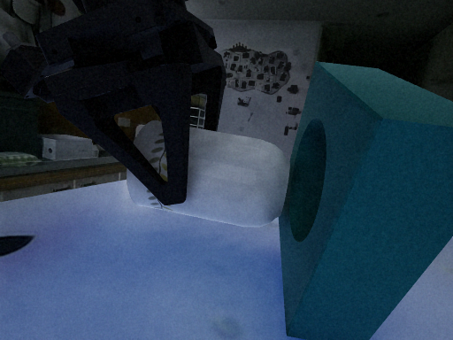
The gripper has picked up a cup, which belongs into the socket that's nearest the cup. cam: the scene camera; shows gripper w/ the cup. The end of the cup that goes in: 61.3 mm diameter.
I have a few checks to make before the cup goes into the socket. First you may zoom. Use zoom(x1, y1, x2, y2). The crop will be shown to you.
zoom(80, 30, 360, 310)
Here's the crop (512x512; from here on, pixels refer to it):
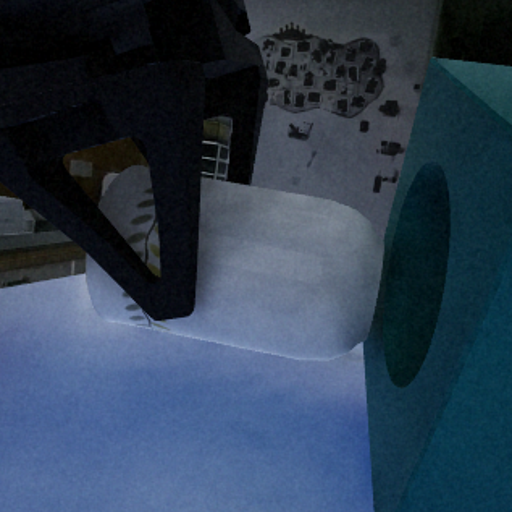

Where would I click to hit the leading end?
(373, 290)

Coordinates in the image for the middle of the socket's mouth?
(409, 273)

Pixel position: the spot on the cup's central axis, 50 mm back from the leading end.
(244, 266)

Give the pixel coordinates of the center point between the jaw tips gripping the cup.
(205, 278)

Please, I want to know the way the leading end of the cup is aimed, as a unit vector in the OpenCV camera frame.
[0.97, 0.18, -0.14]

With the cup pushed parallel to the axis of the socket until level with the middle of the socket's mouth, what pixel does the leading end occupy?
(380, 291)

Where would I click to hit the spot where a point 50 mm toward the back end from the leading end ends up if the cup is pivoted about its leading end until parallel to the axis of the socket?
(242, 270)

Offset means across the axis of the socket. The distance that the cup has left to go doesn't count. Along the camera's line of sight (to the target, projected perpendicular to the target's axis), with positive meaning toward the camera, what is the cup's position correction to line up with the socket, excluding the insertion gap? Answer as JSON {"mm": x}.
{"mm": 40}

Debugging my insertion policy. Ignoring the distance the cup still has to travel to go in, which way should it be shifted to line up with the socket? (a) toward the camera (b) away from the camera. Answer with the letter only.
a

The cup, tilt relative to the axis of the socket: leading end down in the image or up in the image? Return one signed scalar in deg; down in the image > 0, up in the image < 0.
2

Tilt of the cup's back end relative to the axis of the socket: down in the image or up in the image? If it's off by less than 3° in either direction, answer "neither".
neither

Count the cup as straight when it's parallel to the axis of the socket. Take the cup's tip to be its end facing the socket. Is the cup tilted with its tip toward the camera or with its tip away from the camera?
It's tilted 4° with its tip toward the camera.

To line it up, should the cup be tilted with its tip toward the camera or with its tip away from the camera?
Tilt it 4° with its tip away from the camera.
